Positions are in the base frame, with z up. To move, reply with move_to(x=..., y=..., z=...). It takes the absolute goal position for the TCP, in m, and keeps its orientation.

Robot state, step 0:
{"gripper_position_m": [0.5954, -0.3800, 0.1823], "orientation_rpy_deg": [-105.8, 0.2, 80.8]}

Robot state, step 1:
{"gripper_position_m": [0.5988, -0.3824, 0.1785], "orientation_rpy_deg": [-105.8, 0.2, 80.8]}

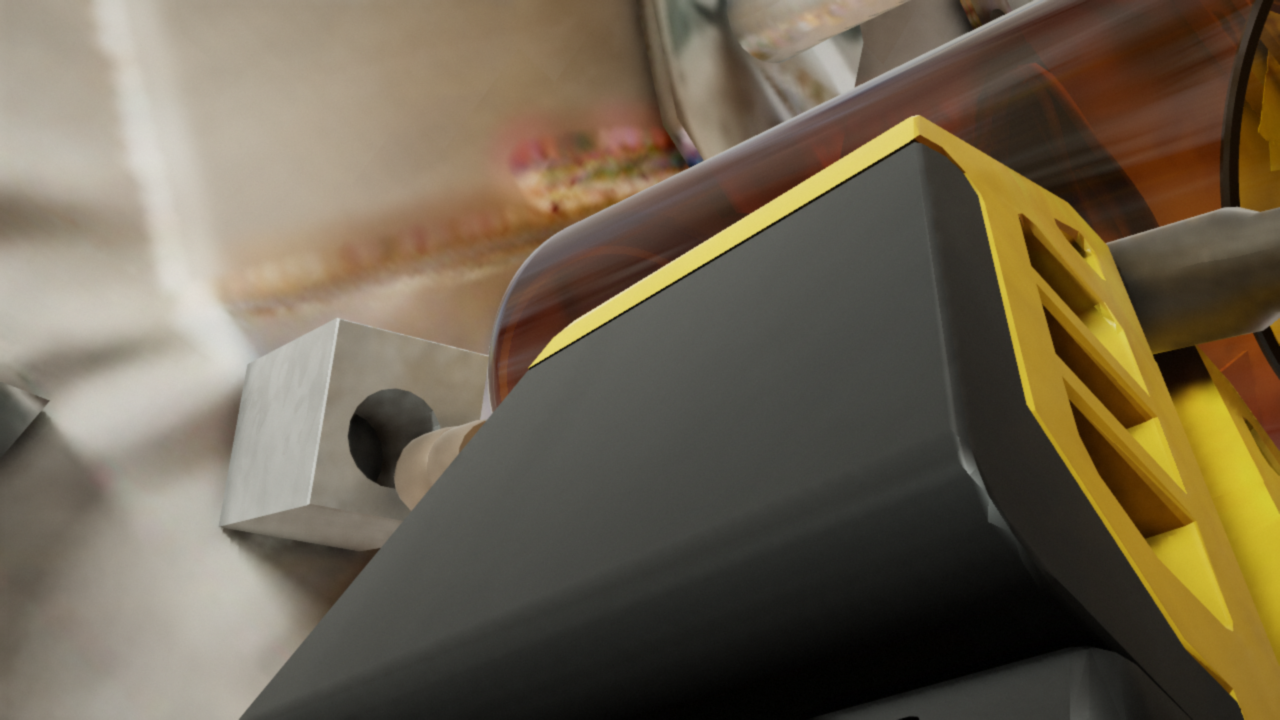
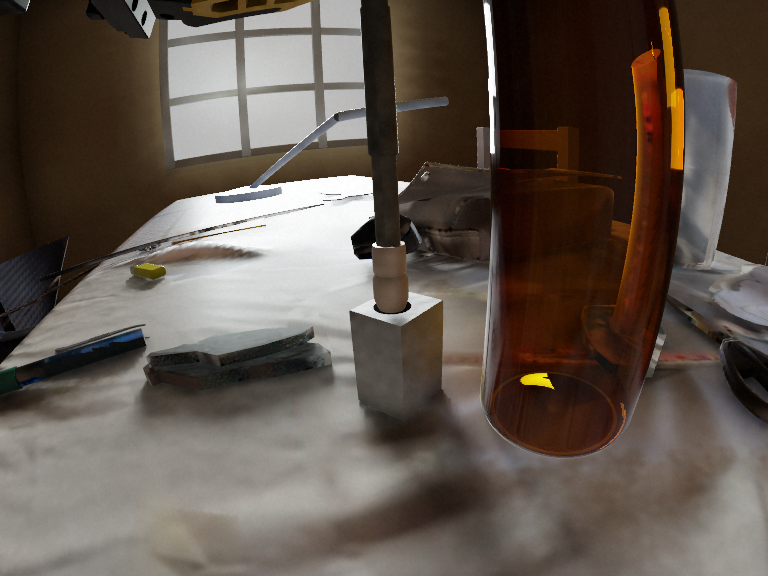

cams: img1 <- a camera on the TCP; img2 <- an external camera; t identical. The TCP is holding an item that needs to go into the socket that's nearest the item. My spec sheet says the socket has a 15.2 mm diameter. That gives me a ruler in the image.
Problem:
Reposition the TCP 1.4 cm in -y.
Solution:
move_to(x=0.5988, y=-0.3964, z=0.1785)
